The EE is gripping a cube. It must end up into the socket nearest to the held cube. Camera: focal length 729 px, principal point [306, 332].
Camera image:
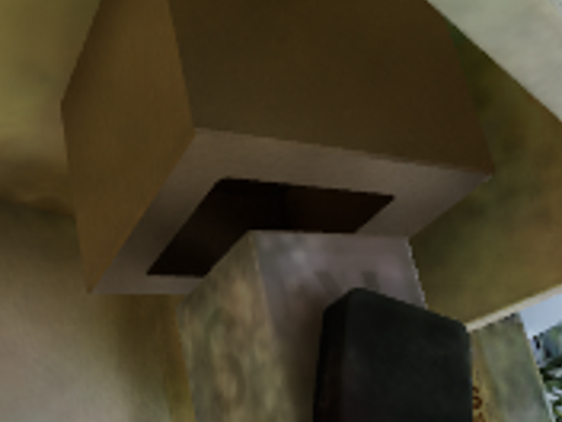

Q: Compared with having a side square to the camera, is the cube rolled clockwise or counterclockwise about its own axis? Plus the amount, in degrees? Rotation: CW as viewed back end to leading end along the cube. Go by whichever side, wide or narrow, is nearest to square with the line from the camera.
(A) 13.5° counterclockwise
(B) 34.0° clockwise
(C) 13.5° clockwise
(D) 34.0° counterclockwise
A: B
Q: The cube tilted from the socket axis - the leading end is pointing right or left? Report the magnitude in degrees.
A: 0.1° left
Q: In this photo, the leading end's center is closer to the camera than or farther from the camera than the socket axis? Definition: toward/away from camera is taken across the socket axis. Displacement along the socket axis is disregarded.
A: Farther
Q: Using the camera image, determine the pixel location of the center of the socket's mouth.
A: [267, 236]
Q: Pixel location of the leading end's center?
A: [287, 271]
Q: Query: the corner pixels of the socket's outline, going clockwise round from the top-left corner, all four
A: [220, 176], [398, 195], [300, 279], [143, 275]
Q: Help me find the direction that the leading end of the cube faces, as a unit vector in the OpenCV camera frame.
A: [-0.22, -0.94, 0.27]
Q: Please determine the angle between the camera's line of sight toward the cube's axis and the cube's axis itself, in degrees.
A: 69.4
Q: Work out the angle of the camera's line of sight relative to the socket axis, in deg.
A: 64.9
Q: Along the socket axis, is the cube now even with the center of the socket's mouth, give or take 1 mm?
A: No
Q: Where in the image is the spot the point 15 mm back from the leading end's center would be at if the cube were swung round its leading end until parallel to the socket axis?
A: [306, 354]
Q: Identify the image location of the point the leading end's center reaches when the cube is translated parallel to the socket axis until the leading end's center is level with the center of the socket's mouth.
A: [280, 243]
